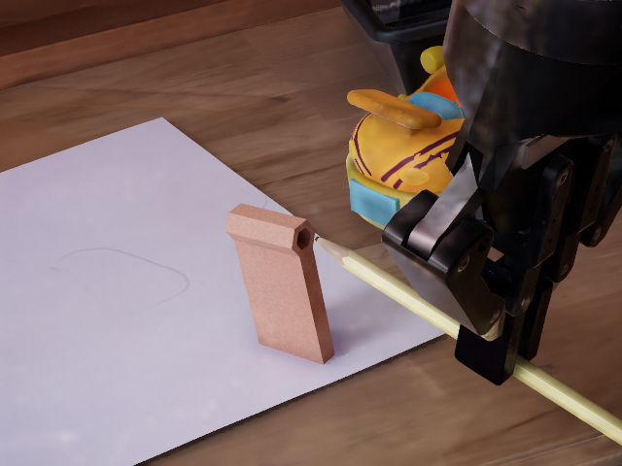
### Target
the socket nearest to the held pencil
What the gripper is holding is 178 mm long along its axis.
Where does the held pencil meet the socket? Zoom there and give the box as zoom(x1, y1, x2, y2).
zoom(260, 180, 380, 300)
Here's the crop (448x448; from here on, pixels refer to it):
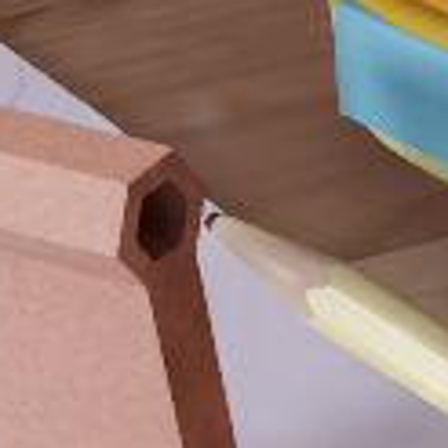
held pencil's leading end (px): (206, 217)
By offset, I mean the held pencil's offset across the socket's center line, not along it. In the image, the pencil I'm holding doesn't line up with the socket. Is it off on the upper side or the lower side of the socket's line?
upper
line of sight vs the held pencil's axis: 64°
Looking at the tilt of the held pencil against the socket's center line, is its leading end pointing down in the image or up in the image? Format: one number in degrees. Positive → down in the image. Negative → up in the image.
-16
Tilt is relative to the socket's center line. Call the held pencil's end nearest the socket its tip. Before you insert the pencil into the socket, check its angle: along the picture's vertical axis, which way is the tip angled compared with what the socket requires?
Up
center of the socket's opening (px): (162, 220)
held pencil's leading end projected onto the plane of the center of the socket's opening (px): (133, 198)
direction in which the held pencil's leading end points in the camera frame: [-0.76, -0.48, 0.44]
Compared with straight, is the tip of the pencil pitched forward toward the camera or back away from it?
The tip is pitched forward toward the camera.
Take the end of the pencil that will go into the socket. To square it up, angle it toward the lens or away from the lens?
Away from the lens
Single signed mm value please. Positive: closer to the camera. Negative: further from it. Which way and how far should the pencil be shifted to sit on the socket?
-5
